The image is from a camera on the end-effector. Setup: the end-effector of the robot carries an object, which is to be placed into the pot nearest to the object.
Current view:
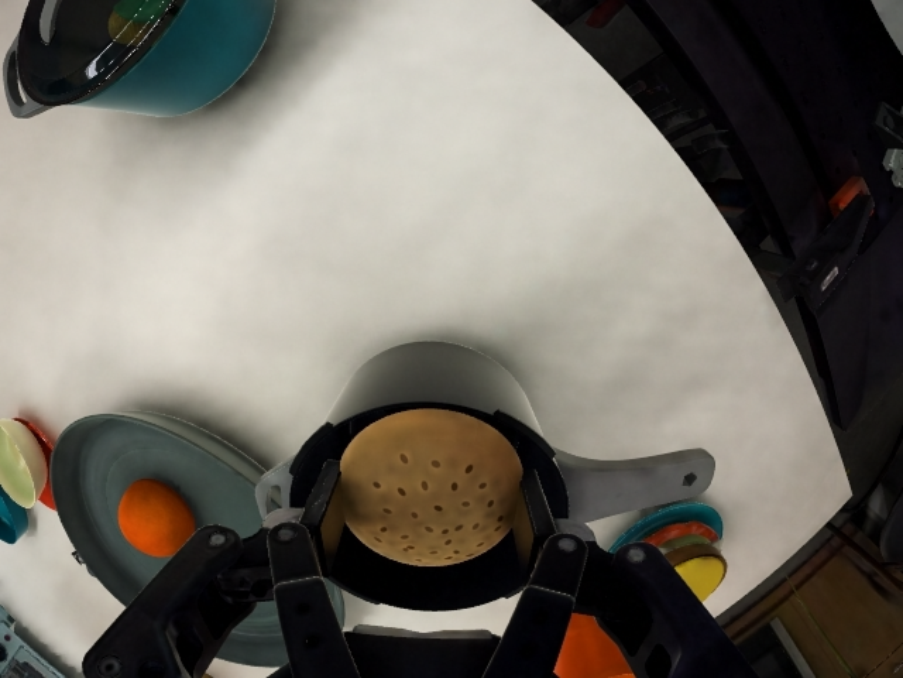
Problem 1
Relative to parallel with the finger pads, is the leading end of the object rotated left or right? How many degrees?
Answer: 1.8° right

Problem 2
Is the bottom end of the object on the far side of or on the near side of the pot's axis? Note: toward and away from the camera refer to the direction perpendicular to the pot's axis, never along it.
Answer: Near side

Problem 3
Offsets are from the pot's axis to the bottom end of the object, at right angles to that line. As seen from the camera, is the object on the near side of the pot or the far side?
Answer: near
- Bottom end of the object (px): x=430, y=486
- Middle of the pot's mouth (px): x=427, y=527
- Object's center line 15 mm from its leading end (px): x=427, y=515
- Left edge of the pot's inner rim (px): x=293, y=513
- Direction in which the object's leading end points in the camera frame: [0.02, -0.38, 0.92]
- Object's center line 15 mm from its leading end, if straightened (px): x=428, y=512
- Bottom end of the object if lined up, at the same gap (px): x=427, y=535
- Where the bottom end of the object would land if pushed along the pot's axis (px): x=430, y=479
